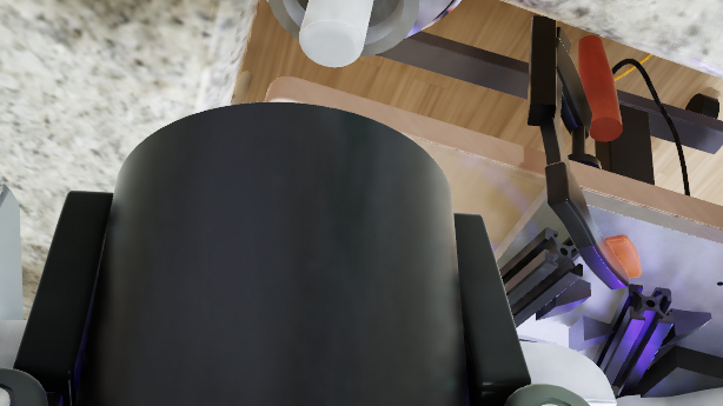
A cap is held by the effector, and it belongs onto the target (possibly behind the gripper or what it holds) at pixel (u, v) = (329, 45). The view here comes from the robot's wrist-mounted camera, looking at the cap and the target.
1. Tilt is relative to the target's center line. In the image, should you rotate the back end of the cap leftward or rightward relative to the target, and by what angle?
Leftward, 10°

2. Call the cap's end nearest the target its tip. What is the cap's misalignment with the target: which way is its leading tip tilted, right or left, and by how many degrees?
Left, 10 degrees

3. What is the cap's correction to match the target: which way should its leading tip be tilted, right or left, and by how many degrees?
Right, 10 degrees

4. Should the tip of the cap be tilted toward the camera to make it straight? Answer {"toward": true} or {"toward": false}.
{"toward": false}
